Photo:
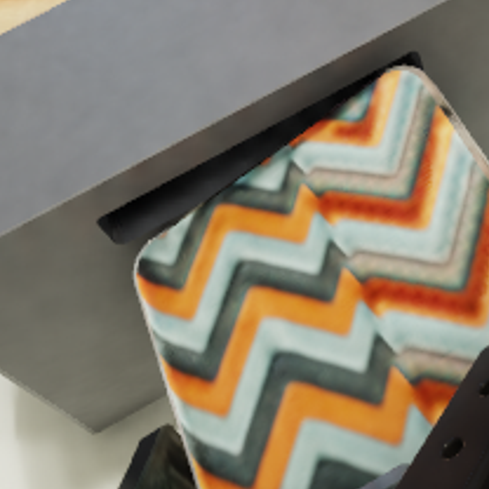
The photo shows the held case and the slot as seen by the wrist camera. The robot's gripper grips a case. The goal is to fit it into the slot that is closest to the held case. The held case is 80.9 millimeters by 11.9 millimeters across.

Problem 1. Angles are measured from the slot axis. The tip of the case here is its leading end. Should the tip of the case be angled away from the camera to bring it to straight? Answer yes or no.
yes
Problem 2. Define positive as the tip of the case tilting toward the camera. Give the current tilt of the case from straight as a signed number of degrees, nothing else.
4
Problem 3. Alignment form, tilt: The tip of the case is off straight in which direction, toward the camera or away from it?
The tip is off straight by 4° toward the camera.
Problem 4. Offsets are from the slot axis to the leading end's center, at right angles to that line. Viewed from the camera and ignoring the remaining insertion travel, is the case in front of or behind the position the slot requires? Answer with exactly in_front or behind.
behind
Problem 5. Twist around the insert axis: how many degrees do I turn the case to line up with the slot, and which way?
14°, clockwise
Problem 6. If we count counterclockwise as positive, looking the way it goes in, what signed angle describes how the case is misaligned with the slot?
14°
